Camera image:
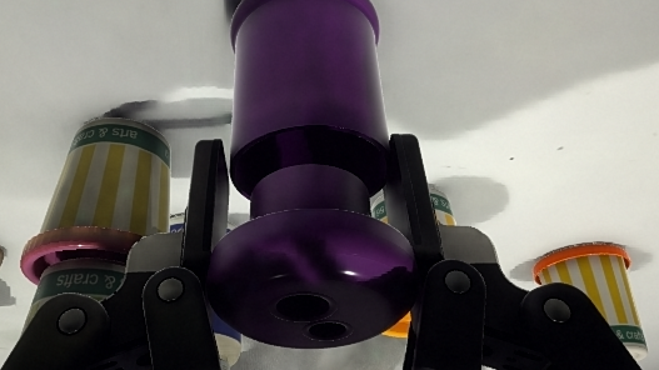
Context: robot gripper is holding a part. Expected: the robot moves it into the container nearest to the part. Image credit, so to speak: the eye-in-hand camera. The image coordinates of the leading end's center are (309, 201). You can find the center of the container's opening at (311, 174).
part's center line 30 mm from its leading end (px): (313, 317)
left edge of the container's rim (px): (235, 178)
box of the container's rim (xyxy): [236, 130, 386, 210]
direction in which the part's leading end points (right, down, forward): [-0.01, -0.77, 0.64]
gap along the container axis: 11.0 mm
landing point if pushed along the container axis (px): (308, 164)
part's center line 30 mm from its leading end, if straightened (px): (314, 323)
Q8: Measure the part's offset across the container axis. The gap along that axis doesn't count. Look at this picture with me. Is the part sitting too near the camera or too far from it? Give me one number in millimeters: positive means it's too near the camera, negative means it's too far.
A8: +4.9 mm
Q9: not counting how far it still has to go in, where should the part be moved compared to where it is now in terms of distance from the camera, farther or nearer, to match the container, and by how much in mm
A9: farther, 4.9 mm
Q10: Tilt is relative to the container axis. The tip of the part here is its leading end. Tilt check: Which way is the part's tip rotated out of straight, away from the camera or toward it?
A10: The tip is rotated 5.8° away from the camera.
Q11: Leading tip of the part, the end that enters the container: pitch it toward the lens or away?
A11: Toward the lens
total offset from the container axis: 5.0 mm
